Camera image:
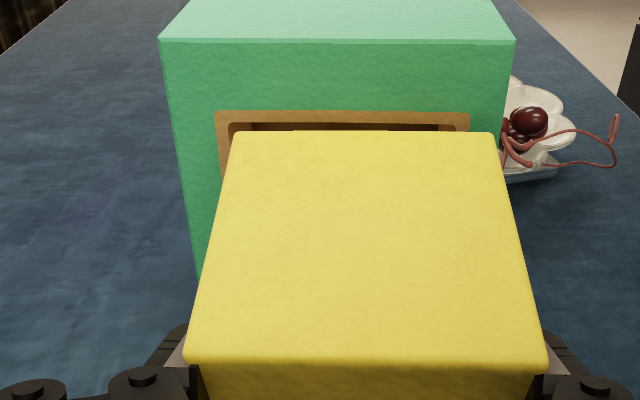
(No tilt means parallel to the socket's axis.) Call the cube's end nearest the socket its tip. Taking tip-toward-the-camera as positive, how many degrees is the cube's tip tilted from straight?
10 degrees
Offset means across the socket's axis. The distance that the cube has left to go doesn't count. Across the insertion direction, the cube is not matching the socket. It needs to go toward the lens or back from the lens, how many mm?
Back from the lens, 10 mm.
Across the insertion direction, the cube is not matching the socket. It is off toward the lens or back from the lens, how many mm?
Toward the lens, 10 mm.
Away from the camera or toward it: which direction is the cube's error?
Toward the camera.
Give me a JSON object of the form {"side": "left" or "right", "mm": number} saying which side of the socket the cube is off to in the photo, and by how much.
{"side": "right", "mm": 6}
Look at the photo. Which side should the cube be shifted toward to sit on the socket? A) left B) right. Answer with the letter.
A
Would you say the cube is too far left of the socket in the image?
No
